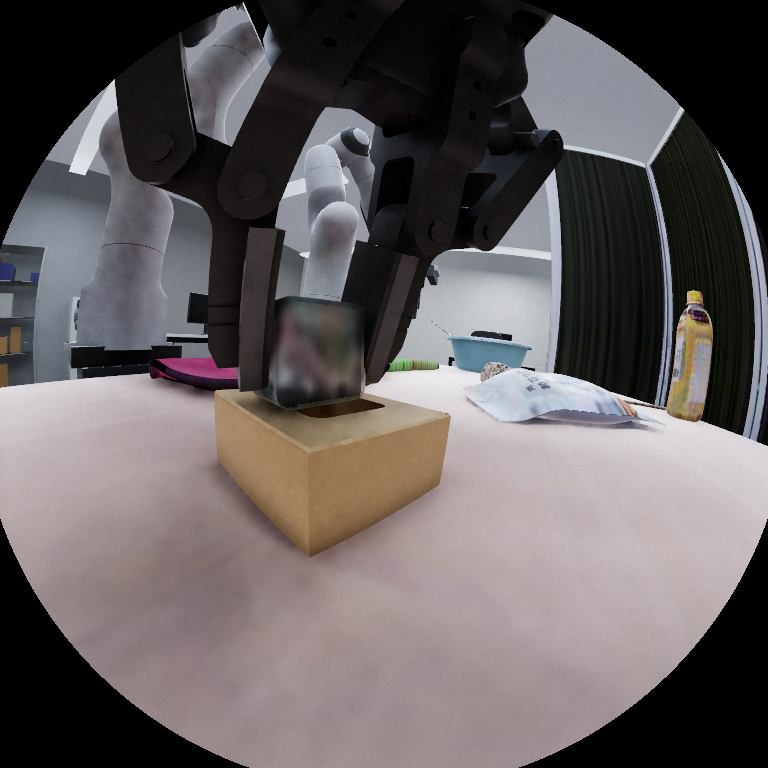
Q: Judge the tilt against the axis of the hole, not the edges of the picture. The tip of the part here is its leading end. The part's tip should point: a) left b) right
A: a
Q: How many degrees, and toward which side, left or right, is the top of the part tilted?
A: 4.1 degrees, left
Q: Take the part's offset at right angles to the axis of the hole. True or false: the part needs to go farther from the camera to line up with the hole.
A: True
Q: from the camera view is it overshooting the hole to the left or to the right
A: to the left
